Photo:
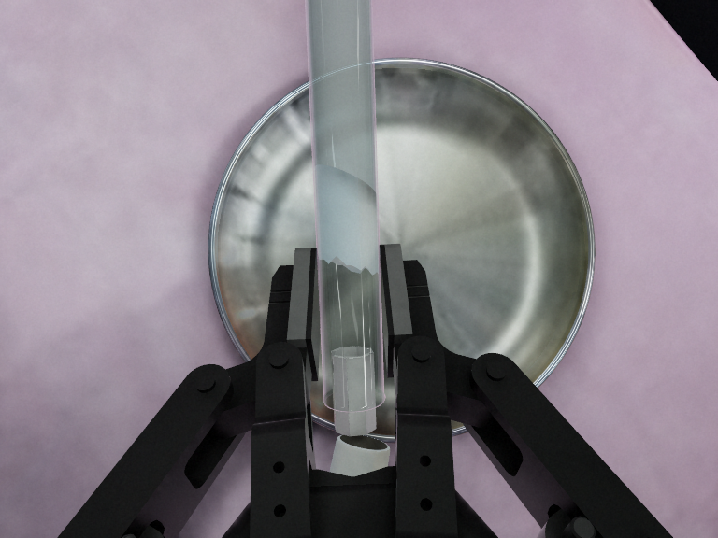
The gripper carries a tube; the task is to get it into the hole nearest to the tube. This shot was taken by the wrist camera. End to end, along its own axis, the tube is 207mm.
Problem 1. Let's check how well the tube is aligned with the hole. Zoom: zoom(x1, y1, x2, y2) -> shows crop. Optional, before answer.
zoom(270, 280, 450, 460)
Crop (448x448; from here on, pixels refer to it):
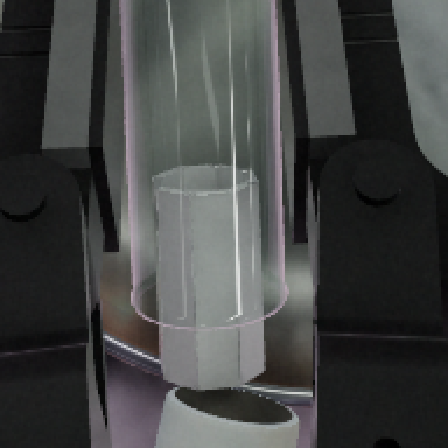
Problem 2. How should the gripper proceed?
Tilt the tube's rear end 11.9° to the right and 12.2° further from the camera, pivoting on its leading end. Move the tube 3.7 mm to the right and 2.1 mm nearer to the camera. Then guide it straight in.
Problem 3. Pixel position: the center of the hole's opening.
(233, 404)
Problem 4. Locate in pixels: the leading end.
(212, 366)
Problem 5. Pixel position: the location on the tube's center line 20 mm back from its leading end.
(206, 223)
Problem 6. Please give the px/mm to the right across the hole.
7.5
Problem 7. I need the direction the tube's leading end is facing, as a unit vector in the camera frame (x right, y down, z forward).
[0.04, 0.99, 0.14]
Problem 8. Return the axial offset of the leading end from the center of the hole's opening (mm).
3.8
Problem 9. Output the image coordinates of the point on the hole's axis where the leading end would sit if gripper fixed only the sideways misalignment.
(238, 375)
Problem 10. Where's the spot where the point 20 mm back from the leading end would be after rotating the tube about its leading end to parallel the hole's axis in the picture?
(239, 219)
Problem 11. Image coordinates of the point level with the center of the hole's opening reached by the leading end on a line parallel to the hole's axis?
(207, 394)
